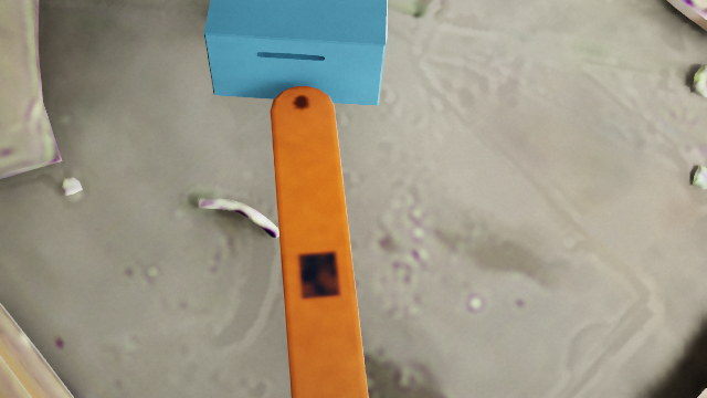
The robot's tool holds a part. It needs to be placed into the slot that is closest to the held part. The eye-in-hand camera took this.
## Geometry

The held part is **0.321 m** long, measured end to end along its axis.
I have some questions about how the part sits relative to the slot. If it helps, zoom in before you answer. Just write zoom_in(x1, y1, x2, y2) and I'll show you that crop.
zoom_in(180, 0, 480, 300)
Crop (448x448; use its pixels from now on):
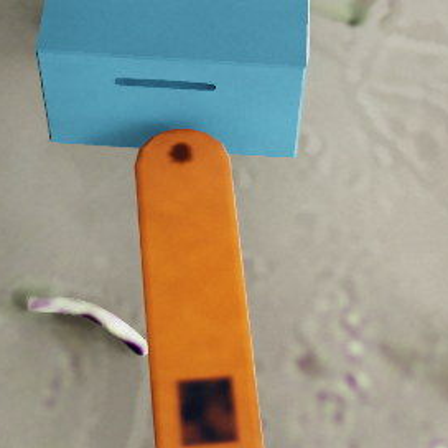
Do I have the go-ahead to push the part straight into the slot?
No. Tilt the part's tail end 9 deg left and 3 deg toward the camera, pivoting on its leading end. Move the part 3.0 mm left and 8.4 mm toward the camera. Then slide it straight in.
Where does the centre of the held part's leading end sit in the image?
(179, 129)
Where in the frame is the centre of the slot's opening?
(164, 84)
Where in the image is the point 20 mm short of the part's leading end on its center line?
(189, 240)
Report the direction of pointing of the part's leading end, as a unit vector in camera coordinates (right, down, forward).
[-0.11, -0.88, 0.46]
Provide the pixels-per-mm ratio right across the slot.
6.7
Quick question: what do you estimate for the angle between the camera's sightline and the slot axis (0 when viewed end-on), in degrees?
48
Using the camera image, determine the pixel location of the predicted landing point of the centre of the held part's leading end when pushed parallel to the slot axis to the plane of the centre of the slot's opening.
(179, 122)
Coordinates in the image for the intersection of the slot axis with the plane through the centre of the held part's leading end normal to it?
(163, 91)
